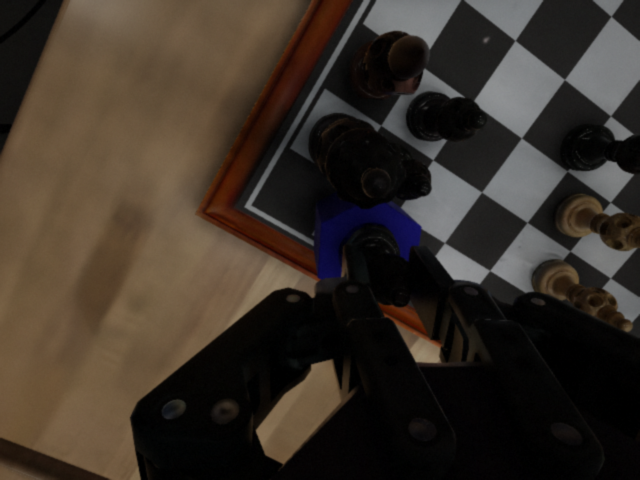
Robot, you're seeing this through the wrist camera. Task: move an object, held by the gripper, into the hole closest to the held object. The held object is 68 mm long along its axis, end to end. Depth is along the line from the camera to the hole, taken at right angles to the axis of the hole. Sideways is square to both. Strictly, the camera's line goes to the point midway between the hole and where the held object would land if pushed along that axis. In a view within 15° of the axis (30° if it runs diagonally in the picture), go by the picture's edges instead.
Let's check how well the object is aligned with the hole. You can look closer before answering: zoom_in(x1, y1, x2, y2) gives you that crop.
zoom_in(290, 160, 460, 330)
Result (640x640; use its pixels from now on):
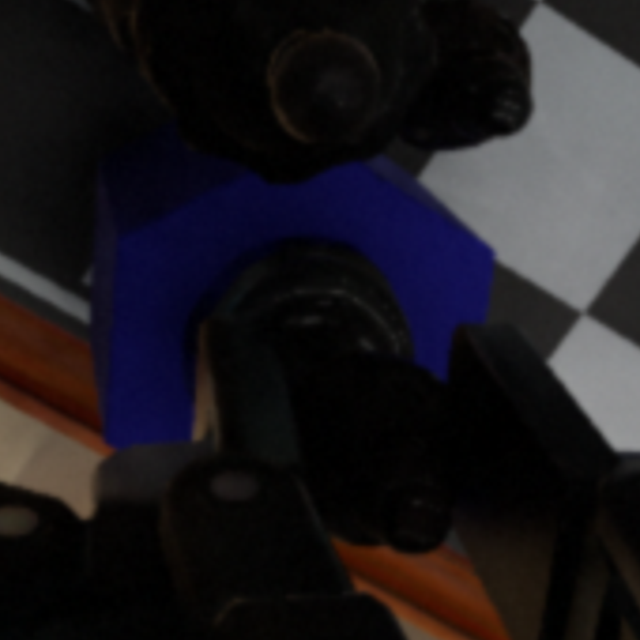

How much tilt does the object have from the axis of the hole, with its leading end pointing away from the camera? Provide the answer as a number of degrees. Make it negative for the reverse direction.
7

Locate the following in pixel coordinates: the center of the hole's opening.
[298, 349]

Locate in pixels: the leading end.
[309, 353]

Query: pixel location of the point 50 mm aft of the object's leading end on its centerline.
[378, 462]

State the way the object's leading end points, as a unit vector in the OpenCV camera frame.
[-0.02, -0.19, 0.98]

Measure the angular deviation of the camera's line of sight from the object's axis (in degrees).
15°

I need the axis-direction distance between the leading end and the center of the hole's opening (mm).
4.6 mm

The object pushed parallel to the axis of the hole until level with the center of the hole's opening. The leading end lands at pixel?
[302, 342]
